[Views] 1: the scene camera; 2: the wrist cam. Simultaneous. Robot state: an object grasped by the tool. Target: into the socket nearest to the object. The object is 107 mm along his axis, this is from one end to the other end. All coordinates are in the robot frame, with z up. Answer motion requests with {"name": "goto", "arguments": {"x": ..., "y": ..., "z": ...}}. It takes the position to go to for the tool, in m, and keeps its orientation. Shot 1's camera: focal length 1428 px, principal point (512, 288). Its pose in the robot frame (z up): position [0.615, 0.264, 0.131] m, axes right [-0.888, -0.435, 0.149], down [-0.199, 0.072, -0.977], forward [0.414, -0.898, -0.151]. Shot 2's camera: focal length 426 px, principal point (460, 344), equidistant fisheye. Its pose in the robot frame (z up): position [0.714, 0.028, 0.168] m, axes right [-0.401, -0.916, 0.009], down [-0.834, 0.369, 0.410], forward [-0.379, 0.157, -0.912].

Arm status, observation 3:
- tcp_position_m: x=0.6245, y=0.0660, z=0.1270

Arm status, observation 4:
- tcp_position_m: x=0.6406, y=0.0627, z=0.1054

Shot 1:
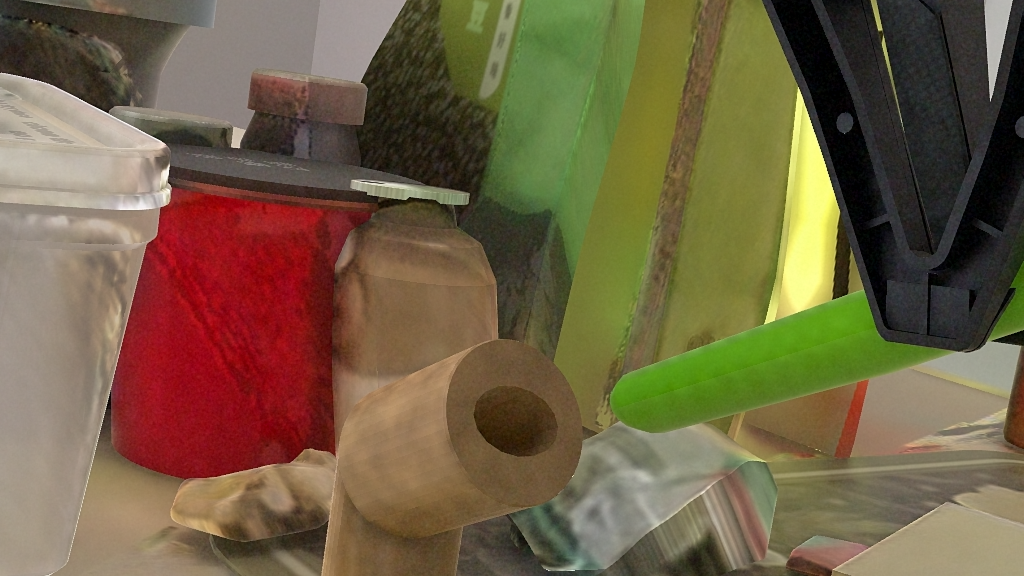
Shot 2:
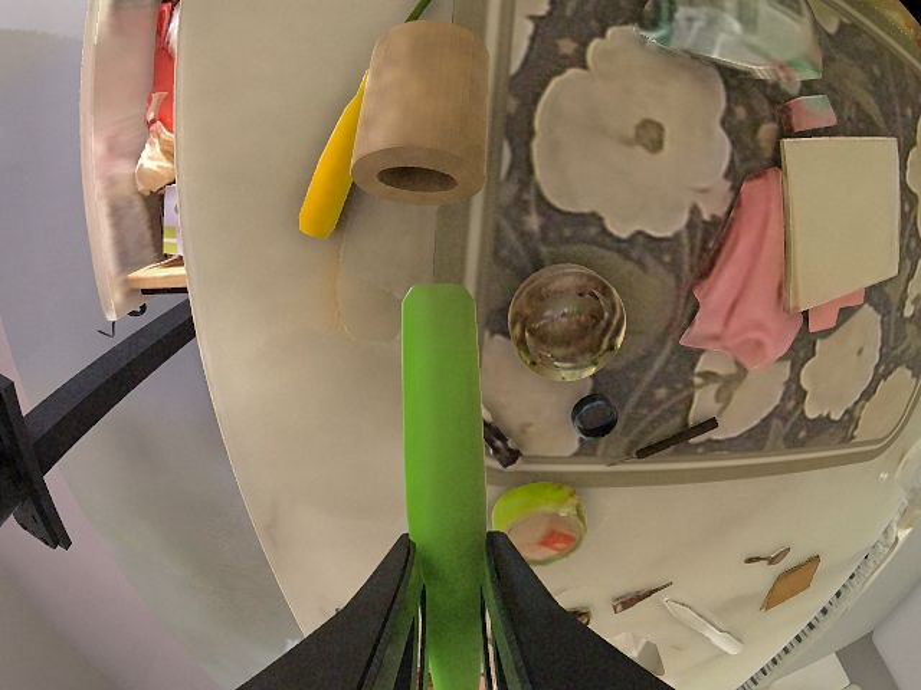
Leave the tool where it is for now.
{"name": "goto", "arguments": {"x": 0.6406, "y": 0.0627, "z": 0.1054}}
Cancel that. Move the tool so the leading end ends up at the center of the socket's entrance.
{"name": "goto", "arguments": {"x": 0.6636, "y": 0.0579, "z": 0.0964}}
